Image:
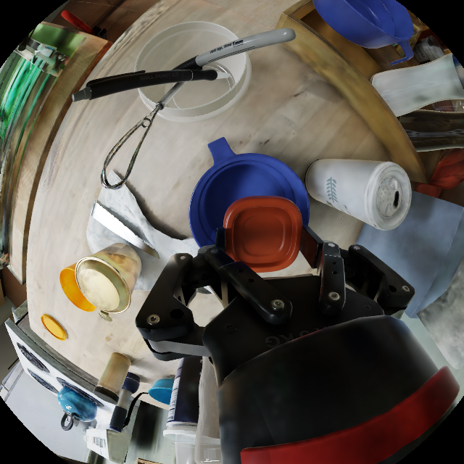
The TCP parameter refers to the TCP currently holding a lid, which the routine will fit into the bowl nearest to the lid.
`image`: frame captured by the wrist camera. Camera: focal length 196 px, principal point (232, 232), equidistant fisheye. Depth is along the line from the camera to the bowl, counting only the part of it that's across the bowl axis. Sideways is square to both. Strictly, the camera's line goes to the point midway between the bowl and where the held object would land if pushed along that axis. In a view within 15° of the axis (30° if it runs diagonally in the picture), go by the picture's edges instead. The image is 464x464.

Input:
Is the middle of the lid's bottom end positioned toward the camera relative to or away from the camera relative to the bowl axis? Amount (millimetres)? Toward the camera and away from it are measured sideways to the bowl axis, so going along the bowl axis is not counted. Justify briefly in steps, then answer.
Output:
Leading end at (262, 234), bowl at (251, 217)
Gap along the axis ≈ 2.0 mm
Pushed straight in, it lands at (262, 233)
Its miss has a component of 19.8 px away from the camera
Scale that way ≈ 1.11 px/mm
Offset = 19.8 / 1.11 = 17.8 mm
Final answer: Away, 17.8 mm
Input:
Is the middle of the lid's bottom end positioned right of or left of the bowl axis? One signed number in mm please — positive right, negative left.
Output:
+1.7
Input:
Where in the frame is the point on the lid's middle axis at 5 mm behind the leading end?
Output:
(263, 236)
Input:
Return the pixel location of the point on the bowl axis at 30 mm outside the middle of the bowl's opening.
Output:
(257, 228)
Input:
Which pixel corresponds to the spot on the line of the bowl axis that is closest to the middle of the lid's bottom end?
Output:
(251, 217)
